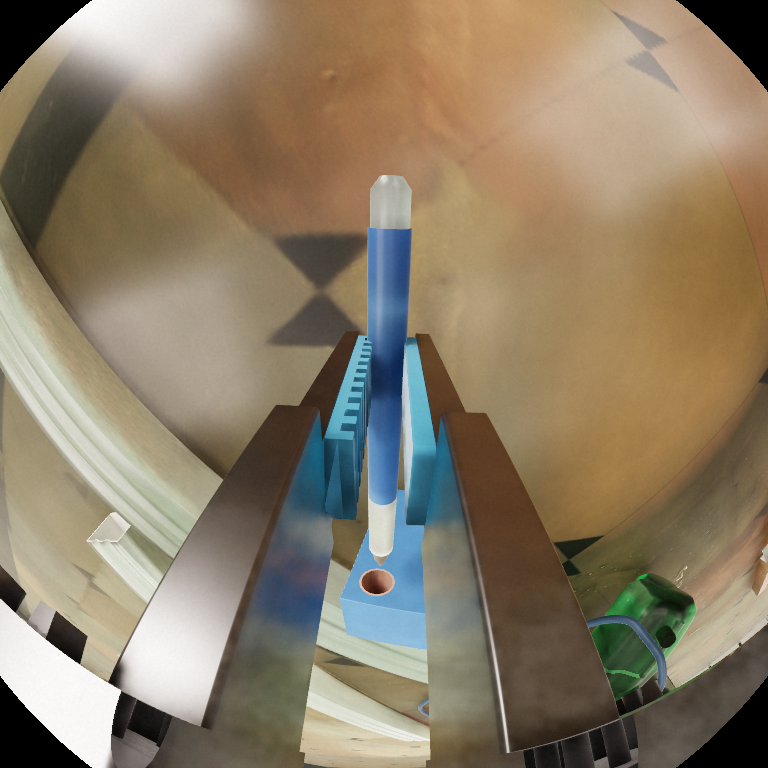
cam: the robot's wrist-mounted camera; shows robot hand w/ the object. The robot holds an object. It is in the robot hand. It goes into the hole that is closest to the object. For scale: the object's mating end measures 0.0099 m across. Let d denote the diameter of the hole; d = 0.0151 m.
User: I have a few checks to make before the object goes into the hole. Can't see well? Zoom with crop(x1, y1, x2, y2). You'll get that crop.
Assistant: crop(320, 500, 430, 610)
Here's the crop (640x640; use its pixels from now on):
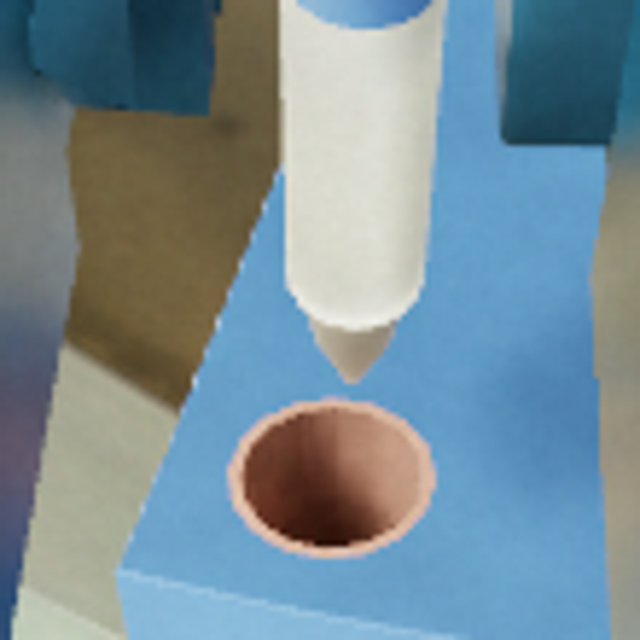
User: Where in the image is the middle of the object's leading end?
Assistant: [352, 379]
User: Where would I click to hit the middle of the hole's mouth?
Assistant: [331, 476]
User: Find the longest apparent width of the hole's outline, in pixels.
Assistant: 183 px
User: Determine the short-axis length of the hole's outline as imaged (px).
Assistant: 139 px
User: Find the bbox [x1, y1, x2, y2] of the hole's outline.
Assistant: [240, 407, 423, 548]
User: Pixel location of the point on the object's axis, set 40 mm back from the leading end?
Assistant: [360, 86]
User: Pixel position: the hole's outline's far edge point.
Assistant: [329, 407]
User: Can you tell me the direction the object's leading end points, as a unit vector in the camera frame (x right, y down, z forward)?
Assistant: [-0.02, 0.87, 0.50]
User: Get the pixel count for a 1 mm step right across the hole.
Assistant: 11.9
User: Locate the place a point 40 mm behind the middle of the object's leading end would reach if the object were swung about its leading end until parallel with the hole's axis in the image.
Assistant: [344, 16]
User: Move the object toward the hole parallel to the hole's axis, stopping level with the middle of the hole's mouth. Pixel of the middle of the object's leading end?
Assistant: [354, 475]
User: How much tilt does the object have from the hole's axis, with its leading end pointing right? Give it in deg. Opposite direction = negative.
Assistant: -1
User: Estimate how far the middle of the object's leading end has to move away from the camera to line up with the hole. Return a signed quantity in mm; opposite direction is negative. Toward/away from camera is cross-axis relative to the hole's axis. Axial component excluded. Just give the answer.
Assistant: -0.1
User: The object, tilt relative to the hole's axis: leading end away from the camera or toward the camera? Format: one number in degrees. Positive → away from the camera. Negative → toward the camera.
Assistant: +9
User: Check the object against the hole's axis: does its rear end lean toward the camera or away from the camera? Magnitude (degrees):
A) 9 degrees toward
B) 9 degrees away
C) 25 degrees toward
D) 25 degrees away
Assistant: A
